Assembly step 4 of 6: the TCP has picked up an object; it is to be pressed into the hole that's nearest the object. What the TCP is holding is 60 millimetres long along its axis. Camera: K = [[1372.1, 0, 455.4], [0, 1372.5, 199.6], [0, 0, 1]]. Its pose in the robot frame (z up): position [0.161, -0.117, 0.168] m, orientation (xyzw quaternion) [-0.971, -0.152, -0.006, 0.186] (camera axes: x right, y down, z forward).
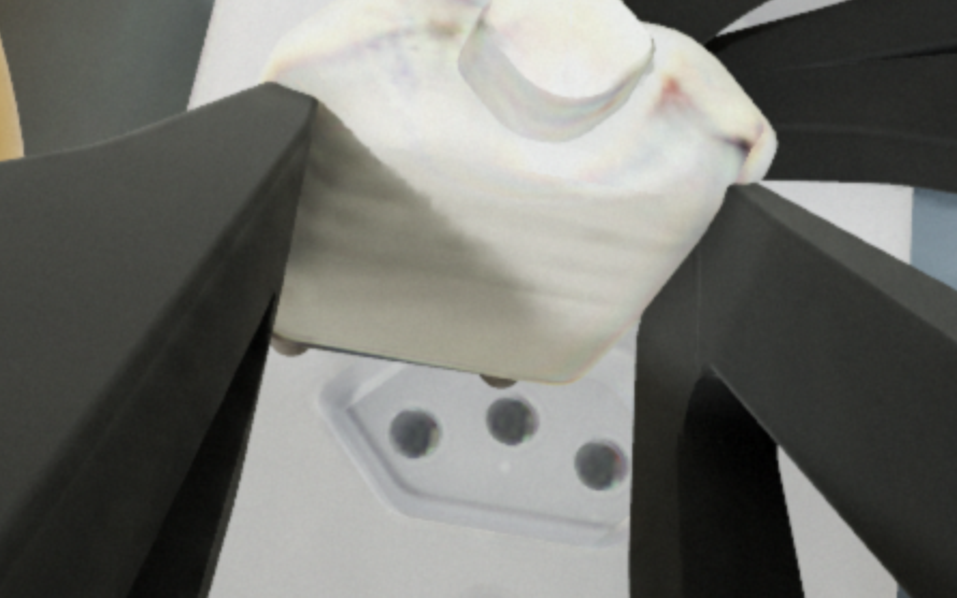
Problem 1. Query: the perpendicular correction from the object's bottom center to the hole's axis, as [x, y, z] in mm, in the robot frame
[13.1, -2.4, 0.0]
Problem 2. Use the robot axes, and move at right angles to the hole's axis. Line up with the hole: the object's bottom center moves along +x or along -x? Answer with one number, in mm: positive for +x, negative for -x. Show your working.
Move right ≈ 11.8 mm, along [0.96, 0.29, 0.00]
Move toward the bottom of the picture ≈ 6.1 mm, along [0.29, -0.96, 0.00]
x: 11.8 × 0.96 + 6.1 × 0.29 = 13.1 mm
=> 13.1
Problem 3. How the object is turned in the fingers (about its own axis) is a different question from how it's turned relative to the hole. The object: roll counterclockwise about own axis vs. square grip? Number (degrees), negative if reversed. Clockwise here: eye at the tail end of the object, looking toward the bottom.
3
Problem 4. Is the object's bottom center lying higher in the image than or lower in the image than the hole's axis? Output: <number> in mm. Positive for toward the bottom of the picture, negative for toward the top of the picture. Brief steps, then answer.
Bottom at (394,354), hole at (515,430)
Gap along the axis ≈ 4.2 mm
Pushed straight in, it lands at (393,365)
Its miss has a component of 62.8 px toward the top of the picture
Scale that way ≈ 10.23 px/mm
Offset = 62.8 / 10.23 = 6.1 mm
=> -6.1
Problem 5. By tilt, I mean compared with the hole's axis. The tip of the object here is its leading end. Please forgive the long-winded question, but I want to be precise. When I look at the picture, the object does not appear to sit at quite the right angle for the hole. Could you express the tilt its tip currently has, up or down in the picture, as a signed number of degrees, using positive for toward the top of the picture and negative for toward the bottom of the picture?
-3°
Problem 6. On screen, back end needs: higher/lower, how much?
Lower, 3°
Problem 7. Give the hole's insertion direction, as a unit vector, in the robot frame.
[0.00, 0.00, -1.00]
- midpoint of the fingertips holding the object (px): (488,208)
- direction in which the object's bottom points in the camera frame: [-0.20, 0.40, 0.90]
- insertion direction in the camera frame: [-0.07, 0.36, 0.93]
